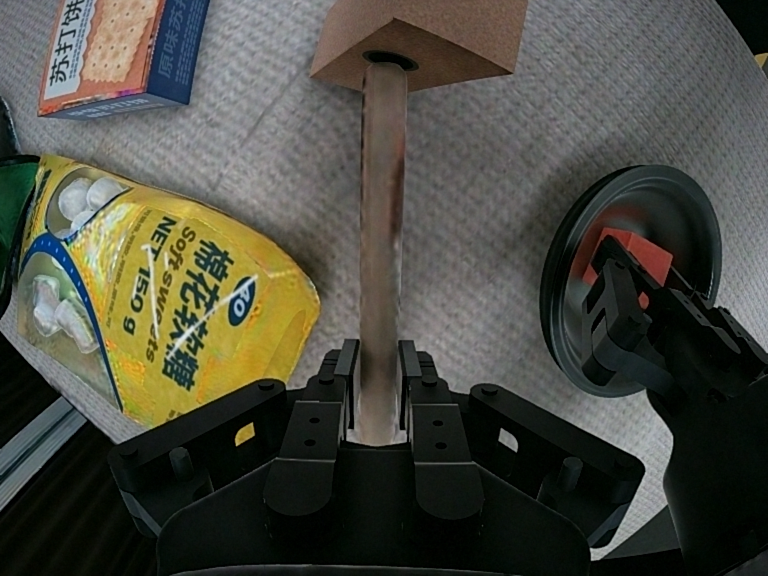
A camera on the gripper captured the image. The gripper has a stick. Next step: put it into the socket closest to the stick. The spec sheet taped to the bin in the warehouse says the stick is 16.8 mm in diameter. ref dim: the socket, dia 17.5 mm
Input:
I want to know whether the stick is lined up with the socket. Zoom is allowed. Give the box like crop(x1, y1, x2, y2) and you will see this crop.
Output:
crop(270, 0, 490, 220)
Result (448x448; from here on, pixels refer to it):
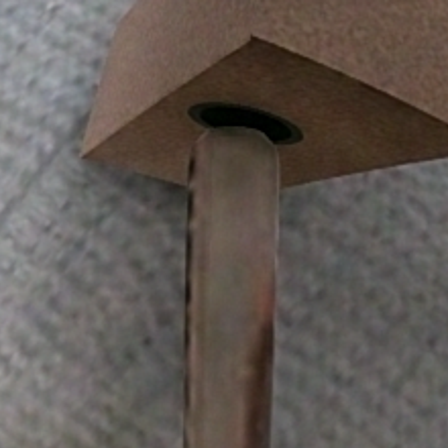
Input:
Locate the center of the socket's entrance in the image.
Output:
x=245, y=124
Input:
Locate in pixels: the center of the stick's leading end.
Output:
x=234, y=135
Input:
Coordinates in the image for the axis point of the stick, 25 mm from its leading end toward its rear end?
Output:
x=231, y=262
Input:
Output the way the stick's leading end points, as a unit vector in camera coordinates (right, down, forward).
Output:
[0.02, -0.96, -0.27]
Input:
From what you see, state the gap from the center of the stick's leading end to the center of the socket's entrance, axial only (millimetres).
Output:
2.4
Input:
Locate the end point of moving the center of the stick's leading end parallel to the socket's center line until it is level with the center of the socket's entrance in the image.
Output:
x=237, y=124
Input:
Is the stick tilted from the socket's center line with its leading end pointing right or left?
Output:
Left
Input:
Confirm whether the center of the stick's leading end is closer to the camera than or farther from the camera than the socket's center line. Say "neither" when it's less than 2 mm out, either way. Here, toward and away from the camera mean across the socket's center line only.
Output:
neither
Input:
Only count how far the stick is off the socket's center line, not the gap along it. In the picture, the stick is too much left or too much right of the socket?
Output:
Too much left
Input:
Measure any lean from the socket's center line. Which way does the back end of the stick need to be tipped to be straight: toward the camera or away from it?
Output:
The back end needs to be tipped away from the camera.
